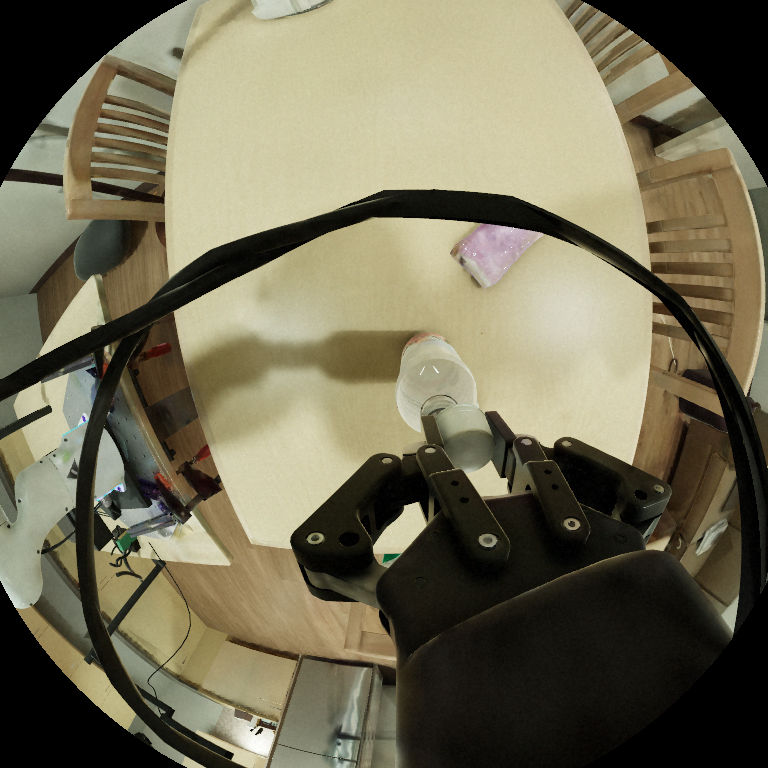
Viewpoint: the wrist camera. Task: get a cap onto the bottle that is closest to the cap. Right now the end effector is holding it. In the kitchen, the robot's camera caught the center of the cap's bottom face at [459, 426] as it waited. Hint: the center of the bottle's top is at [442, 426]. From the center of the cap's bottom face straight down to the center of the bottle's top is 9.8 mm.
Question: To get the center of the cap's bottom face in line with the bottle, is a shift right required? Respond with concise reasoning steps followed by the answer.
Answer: Leading end at [459, 426], bottle at [442, 426]
Gap along the axis ≈ 9.8 mm
Pushed straight on, it lands at [457, 419]
Its miss has a component of 15.5 px right
Scale that way ≈ 1.65 px/mm
Offset = 15.5 / 1.65 = 9.4 mm
So: no
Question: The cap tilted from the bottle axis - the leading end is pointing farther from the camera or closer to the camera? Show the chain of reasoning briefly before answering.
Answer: Leading end at [459, 426]
20 mm back along its center line: [466, 449]
If it were straight, that would be at [464, 443]
The difference has a component of 7.3 px farther from the camera
At about 1.66 px/mm, that's 7.3 / 1.66 = 4.4 mm
Its back end leans asin(4.4 / 20) = 13° that way, so its leading end points closer to the camera
So: closer
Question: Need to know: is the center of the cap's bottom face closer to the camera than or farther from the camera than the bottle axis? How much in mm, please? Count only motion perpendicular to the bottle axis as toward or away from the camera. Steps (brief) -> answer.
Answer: Leading end at [459, 426], bottle at [442, 426]
Gap along the axis ≈ 9.8 mm
Pushed straight on, it lands at [457, 419]
Its miss has a component of 3.3 px closer to the camera
Scale that way ≈ 1.49 px/mm
Offset = 3.3 / 1.49 = 2.2 mm
So: 2.2 mm closer
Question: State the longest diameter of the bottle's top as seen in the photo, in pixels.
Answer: 41
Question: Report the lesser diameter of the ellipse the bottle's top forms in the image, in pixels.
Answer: 37
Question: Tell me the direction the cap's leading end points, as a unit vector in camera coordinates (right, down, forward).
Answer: [0.01, -0.48, 0.88]
